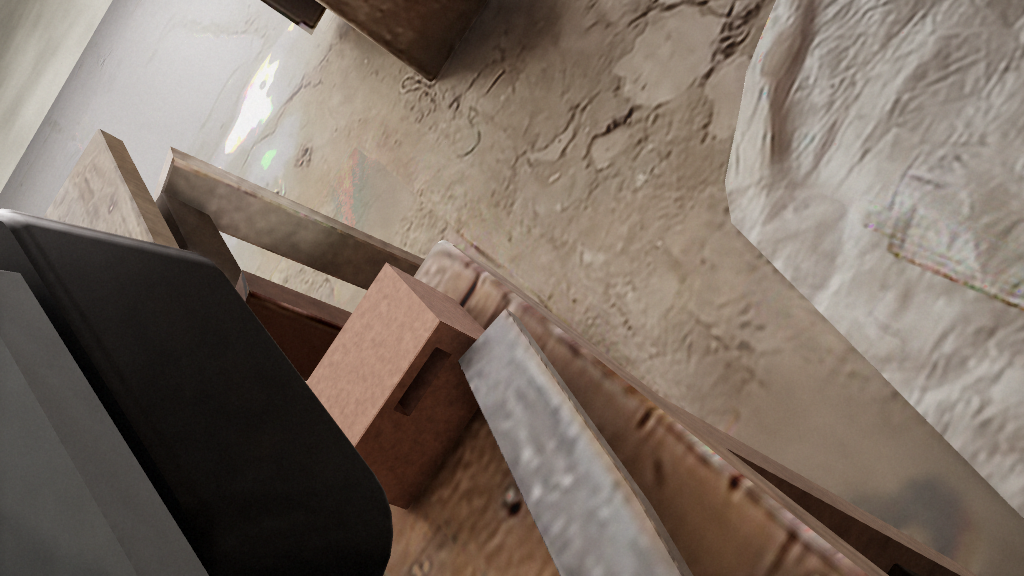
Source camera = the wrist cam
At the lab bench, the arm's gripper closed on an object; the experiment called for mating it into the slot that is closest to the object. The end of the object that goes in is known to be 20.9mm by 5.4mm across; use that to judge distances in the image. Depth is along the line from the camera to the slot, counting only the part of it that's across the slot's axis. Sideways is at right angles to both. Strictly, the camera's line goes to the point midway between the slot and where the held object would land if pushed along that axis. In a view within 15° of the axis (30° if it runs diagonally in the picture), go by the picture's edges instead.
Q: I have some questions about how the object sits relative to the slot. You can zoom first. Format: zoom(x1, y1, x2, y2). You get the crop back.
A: zoom(360, 150, 690, 480)
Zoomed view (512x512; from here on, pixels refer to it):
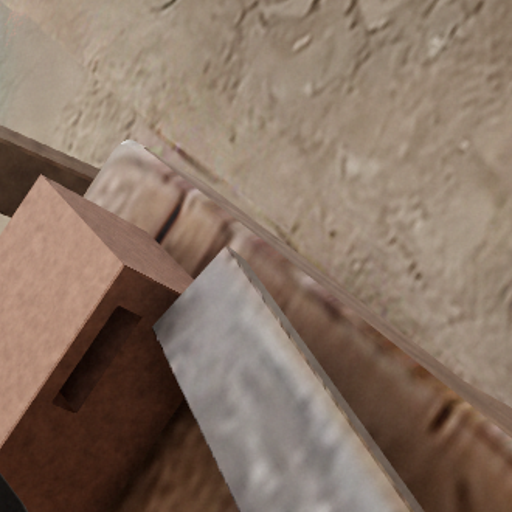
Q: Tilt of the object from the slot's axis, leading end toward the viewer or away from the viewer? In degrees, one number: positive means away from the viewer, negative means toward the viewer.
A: 6
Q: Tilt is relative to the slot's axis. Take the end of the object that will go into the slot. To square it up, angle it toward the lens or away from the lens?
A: Toward the lens
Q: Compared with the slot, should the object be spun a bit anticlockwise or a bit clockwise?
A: anticlockwise
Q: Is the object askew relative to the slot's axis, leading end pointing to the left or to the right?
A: Right
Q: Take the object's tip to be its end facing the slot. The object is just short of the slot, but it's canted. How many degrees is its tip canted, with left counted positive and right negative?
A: -8°
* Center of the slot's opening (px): (96, 360)
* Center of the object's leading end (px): (198, 289)
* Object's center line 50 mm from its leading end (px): (288, 447)
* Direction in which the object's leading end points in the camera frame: [-0.29, -0.43, 0.85]
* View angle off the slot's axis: 38°
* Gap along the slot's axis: 2.6 mm
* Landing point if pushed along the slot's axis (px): (192, 283)
